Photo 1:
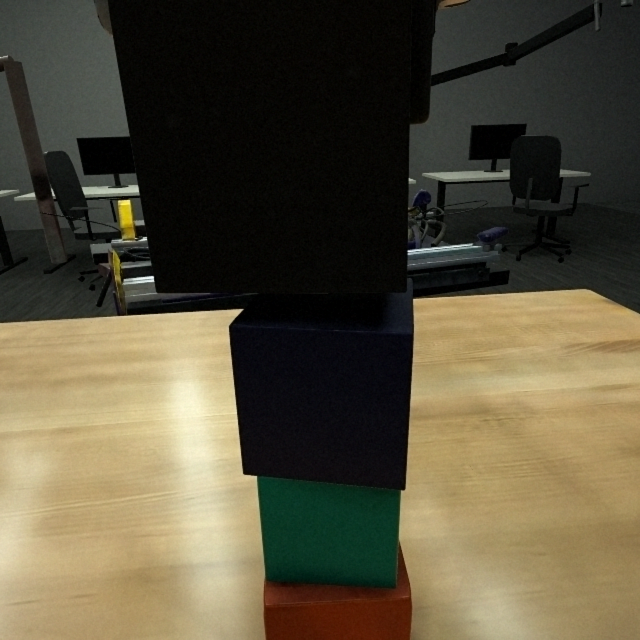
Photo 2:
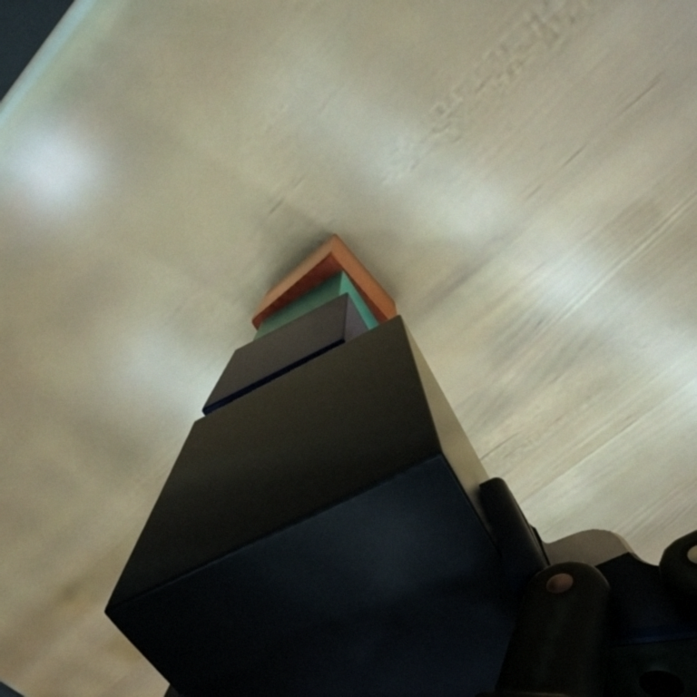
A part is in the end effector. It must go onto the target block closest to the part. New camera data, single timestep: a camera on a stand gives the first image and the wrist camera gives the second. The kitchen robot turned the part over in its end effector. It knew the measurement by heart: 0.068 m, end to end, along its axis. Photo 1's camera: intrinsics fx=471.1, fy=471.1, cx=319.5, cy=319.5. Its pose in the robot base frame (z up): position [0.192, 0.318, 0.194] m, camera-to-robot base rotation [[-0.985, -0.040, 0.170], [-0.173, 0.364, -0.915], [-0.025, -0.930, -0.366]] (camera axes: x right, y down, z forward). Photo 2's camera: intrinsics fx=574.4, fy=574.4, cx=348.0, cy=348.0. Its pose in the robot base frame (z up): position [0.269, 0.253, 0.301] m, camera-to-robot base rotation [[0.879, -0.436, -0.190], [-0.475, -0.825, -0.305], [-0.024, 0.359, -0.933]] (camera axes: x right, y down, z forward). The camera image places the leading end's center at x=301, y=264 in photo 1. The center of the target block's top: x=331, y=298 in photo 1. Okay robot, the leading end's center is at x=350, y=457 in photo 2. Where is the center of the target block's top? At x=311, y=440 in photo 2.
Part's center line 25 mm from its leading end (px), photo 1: x=296, y=183
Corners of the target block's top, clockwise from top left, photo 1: x=274, y=274, x=413, y=277, x=415, y=333, x=225, y=325
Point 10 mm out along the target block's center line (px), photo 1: x=331, y=266
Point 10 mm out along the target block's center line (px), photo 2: x=308, y=458
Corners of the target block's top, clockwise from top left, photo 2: x=198, y=410, x=344, y=337, x=420, y=470, x=282, y=530
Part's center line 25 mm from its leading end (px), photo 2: x=352, y=512
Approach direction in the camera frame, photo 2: [0.02, -0.36, 0.93]
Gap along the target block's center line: 8.7 mm
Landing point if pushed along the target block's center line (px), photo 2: x=351, y=442
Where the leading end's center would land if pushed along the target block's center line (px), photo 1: x=302, y=290

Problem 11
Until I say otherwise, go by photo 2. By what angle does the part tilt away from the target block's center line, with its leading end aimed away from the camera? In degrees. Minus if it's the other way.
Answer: 0

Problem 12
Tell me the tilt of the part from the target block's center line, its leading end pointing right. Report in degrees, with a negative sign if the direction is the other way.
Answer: -2

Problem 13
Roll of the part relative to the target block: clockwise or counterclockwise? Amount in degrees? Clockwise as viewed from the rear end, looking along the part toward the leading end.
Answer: 0°

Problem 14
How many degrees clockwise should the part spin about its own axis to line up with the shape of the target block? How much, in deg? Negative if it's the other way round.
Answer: 0

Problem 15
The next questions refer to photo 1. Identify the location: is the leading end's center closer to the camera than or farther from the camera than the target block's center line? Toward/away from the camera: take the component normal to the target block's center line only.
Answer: Farther

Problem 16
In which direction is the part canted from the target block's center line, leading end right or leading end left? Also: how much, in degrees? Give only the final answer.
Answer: 1° right
